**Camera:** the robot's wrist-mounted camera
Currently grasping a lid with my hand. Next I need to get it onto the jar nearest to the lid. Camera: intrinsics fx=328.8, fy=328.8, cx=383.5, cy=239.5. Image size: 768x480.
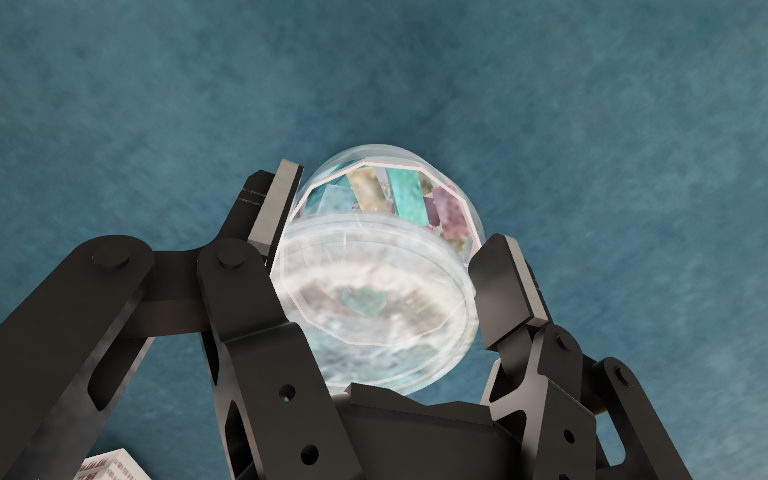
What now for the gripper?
Swing the lid's rear end 13.6 degrees closer to the camera, pivoting on its leading end. Shift the lid 12.7 mm right and 14.9 mm closer to the camera. Then push it straight on.
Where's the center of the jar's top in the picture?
(381, 264)
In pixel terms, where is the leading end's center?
(353, 313)
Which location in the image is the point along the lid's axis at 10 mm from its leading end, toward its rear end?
(353, 331)
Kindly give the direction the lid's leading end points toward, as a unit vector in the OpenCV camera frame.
[-0.08, -0.56, 0.82]
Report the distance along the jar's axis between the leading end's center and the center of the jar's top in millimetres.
16.4 mm
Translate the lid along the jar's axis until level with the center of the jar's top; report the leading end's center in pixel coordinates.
(354, 293)
